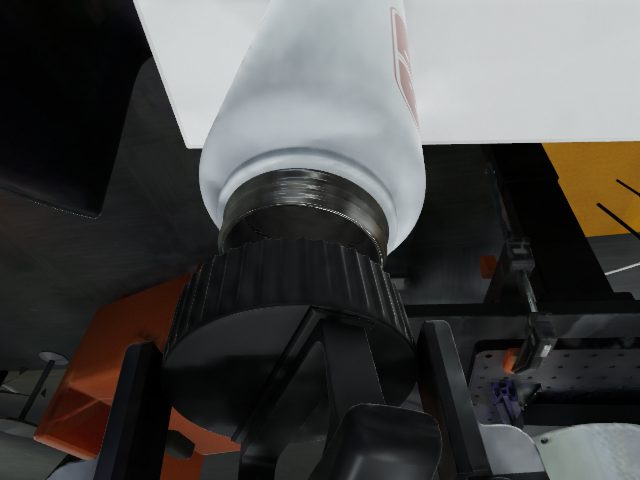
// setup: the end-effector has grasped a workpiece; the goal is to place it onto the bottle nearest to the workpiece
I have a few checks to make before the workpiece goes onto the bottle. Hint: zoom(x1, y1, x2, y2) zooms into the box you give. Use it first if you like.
zoom(40, 90, 430, 480)
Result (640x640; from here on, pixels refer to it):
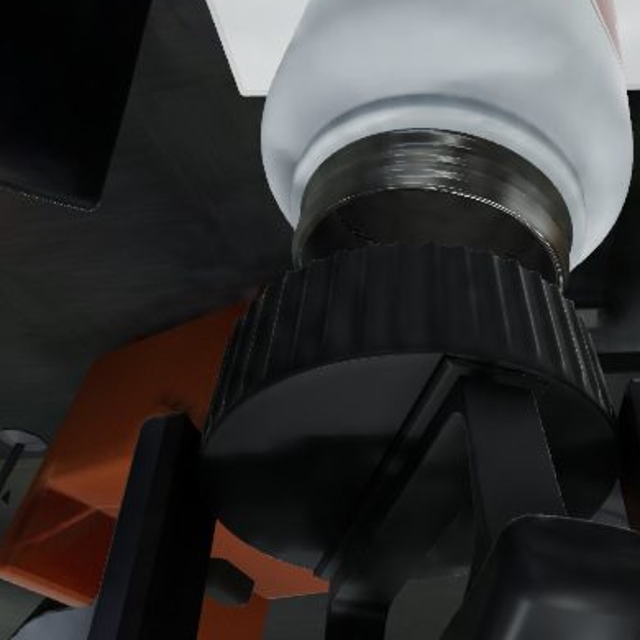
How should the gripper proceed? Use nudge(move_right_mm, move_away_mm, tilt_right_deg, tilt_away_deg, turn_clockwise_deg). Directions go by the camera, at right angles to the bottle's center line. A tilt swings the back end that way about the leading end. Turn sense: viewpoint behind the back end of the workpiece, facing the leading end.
nudge(0.6, 0.5, -7, 8, 0)
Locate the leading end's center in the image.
(412, 376)
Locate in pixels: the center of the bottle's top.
(428, 285)
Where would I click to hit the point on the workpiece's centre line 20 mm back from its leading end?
(413, 471)
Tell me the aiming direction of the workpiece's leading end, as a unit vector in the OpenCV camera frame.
[-0.06, -0.65, 0.76]
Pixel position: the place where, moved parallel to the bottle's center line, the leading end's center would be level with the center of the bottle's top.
(426, 283)
